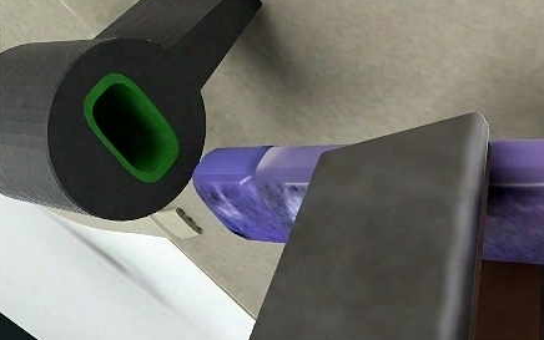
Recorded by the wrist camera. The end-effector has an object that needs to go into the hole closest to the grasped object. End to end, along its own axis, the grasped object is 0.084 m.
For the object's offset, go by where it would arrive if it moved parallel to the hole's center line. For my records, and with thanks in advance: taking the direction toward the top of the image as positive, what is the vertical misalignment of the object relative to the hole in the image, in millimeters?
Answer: -11 mm
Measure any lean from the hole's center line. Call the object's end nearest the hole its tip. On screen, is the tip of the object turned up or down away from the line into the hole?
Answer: down
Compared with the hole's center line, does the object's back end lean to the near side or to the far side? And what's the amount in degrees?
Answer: 1 deg to the far side
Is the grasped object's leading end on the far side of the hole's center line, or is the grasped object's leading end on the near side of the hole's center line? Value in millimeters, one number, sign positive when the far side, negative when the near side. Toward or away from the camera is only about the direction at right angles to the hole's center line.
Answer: 6
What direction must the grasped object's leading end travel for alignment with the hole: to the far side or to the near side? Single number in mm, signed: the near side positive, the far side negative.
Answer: 6
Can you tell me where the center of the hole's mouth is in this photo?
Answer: [133, 128]
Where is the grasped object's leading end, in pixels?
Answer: [223, 194]
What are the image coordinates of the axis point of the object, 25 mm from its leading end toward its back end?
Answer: [315, 196]
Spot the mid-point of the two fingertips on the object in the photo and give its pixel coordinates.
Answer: [443, 210]
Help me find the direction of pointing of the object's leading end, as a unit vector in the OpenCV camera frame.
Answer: [-0.77, 0.08, 0.64]
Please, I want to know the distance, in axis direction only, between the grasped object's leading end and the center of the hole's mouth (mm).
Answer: 26
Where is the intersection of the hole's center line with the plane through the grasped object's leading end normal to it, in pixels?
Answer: [207, 134]
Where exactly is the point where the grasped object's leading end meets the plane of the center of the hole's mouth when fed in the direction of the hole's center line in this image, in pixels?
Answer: [149, 182]
